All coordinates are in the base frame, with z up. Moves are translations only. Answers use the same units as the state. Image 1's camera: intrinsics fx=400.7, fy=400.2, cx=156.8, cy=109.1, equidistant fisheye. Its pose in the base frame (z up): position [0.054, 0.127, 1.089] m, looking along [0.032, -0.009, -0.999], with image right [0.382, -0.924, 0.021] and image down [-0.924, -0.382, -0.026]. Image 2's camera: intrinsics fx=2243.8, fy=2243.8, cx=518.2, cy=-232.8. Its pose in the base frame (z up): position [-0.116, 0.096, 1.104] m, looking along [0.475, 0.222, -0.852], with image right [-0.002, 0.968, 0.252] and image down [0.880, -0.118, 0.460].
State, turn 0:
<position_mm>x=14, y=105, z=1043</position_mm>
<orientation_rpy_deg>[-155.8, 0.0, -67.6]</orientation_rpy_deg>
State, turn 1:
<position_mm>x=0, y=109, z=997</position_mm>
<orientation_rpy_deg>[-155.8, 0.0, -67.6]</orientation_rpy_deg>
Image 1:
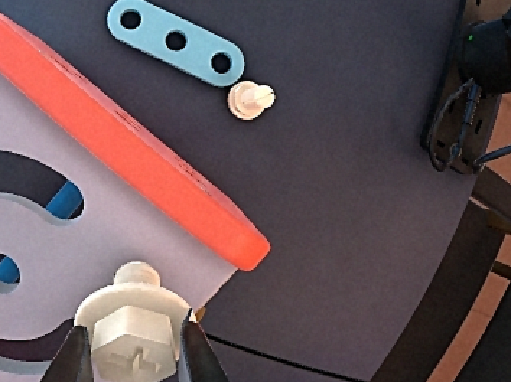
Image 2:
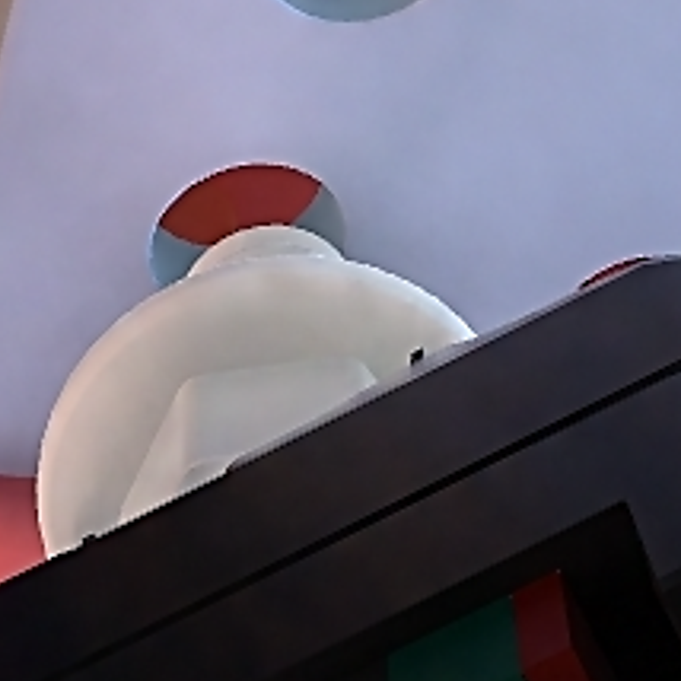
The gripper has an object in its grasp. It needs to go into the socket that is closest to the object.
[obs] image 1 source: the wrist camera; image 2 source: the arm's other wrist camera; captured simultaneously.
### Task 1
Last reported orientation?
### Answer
[-155.8, 0.0, -67.6]

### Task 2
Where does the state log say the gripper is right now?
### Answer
x=0, y=109, z=997

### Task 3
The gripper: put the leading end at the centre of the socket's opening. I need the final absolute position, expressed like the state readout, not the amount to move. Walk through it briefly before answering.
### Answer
Now at x=0, y=109, z=997
Move by x=-4, y=-1, z=-2
x: 0 - 4 = -4
y: 109 - 1 = 108
z: 997 - 2 = 995
So: x=-4, y=108, z=995
